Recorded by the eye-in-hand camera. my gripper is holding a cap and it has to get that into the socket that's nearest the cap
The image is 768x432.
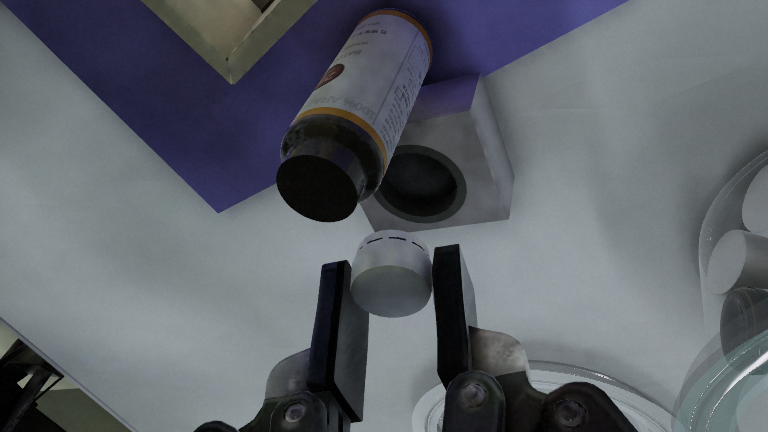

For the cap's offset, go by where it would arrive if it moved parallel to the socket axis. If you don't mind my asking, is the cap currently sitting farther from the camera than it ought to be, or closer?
farther

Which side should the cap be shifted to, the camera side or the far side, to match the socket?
The camera side, 2.6 mm.

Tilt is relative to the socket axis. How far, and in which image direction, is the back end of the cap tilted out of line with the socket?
10° to the right

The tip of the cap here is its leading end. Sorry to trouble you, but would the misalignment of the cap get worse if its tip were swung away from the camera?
Yes
